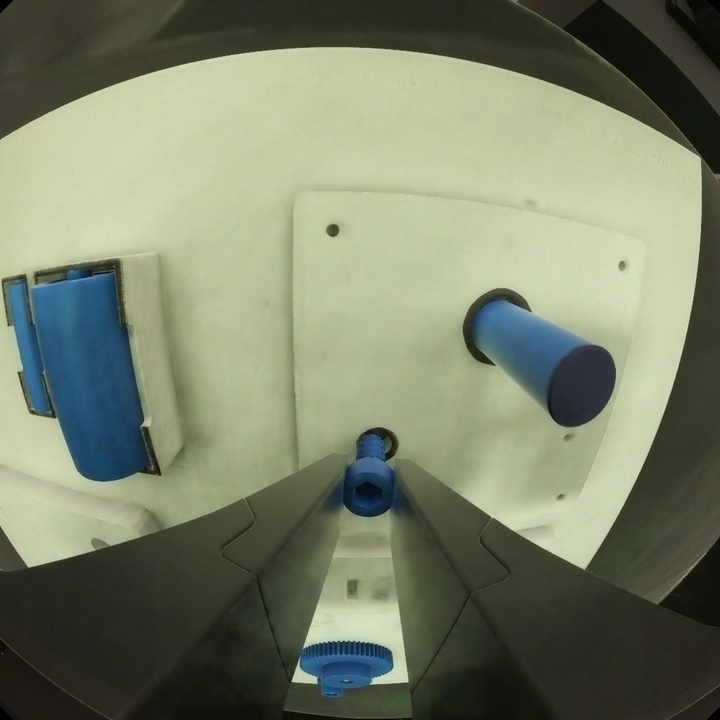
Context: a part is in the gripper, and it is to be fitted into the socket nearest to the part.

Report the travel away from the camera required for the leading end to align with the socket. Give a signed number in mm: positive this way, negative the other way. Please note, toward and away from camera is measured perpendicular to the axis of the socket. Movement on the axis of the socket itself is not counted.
1
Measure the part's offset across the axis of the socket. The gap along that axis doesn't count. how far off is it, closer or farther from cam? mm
closer, 1 mm
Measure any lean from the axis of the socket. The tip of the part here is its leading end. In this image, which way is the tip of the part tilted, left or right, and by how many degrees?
Right, 4 degrees
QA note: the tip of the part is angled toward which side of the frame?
Right
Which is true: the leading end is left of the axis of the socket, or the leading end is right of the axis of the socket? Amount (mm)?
2 mm left
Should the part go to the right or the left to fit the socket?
It should go to the right.
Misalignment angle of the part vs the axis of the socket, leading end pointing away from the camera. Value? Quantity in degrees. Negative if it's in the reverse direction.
10
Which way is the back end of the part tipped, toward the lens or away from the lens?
Toward the lens
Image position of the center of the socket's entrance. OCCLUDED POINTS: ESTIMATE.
(377, 445)
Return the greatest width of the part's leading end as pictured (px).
27
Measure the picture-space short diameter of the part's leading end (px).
24
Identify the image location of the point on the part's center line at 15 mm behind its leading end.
(369, 469)
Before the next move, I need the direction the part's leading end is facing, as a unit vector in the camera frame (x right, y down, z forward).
[0.06, -0.17, 0.98]
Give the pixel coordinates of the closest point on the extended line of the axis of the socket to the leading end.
(377, 448)
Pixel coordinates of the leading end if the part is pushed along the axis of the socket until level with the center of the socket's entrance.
(371, 443)
